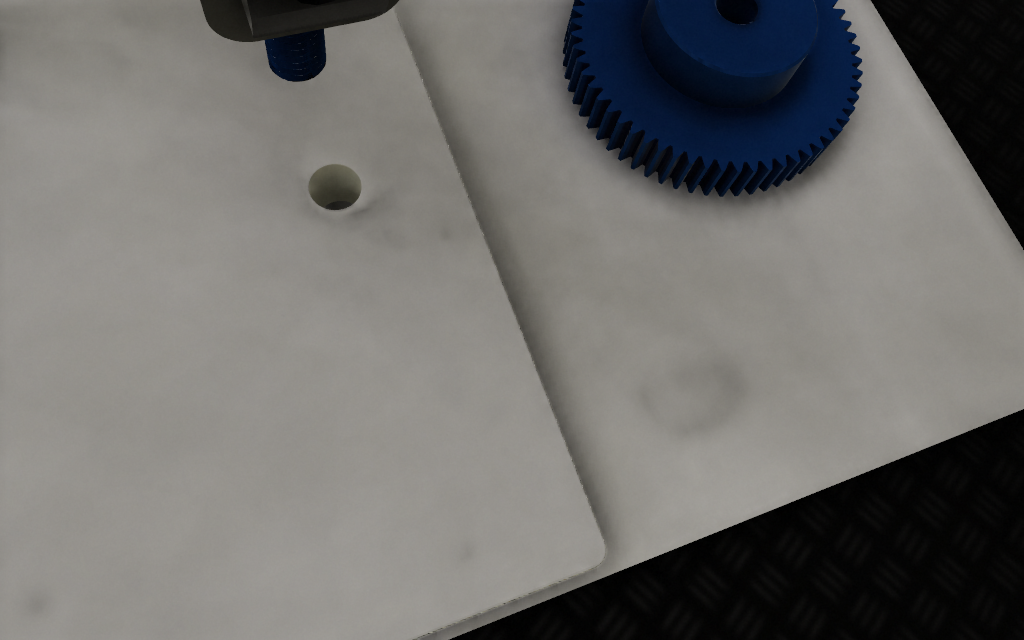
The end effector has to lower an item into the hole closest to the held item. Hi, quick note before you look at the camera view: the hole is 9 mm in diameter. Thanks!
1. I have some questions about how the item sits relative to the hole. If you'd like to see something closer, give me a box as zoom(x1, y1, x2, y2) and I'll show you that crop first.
zoom(210, 0, 500, 290)
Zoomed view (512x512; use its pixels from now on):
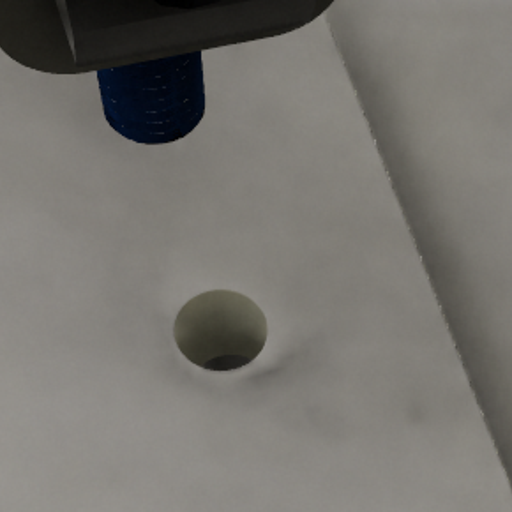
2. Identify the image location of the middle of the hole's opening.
(221, 329)
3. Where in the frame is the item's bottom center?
(154, 104)
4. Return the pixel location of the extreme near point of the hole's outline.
(228, 369)
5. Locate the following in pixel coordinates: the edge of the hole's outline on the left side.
(175, 335)
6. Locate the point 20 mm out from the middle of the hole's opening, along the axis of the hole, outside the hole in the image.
(201, 213)
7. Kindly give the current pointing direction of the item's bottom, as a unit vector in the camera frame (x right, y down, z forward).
[-0.15, 0.37, 0.92]
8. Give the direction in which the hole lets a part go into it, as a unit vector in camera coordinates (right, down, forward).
[-0.12, 0.35, 0.93]
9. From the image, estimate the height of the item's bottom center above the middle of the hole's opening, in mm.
32
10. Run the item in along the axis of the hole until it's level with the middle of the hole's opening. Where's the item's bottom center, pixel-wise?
(195, 311)
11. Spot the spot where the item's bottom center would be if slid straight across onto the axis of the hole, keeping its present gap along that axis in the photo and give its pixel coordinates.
(187, 126)
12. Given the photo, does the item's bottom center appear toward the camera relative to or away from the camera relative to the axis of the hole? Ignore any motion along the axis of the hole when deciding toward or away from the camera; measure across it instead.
Away
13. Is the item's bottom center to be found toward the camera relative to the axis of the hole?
No
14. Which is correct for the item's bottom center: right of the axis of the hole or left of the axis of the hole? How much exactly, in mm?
2 mm left
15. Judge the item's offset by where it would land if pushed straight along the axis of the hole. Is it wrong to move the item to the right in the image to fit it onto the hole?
No
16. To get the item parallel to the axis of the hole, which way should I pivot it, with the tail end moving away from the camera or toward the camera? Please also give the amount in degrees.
1° toward
